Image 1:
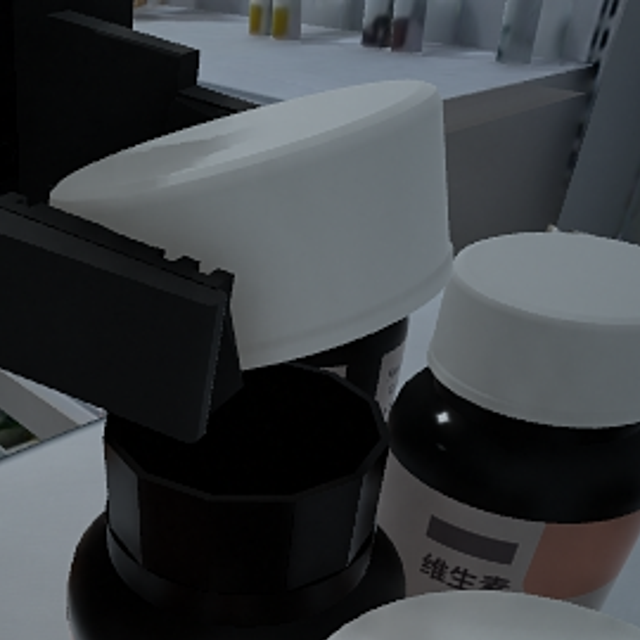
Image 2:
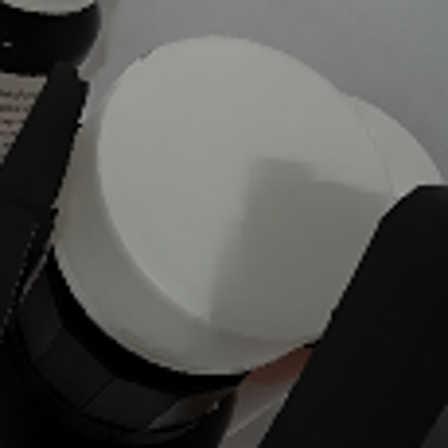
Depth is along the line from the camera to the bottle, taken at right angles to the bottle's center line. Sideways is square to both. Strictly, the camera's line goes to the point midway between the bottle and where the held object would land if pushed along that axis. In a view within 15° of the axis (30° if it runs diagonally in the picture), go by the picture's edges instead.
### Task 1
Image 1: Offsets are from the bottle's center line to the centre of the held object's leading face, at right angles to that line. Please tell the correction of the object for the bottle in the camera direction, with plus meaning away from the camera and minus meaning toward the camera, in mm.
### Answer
-1.2 mm

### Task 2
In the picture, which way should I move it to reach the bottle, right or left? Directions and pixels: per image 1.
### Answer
left

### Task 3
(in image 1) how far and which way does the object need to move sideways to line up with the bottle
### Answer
1.5 mm left

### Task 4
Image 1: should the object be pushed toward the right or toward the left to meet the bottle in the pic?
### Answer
toward the left

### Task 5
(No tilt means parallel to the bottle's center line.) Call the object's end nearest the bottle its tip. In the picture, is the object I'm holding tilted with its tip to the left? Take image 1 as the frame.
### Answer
No

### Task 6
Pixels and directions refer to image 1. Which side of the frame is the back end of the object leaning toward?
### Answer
Left

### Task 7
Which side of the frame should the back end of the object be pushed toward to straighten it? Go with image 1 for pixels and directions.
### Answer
Right

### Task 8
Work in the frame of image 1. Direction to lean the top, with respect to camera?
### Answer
Toward the camera.

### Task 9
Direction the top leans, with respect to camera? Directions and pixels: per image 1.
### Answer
Away from the camera.

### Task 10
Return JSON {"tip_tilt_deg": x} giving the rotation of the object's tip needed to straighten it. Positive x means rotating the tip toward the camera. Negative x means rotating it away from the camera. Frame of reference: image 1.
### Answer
{"tip_tilt_deg": -5}
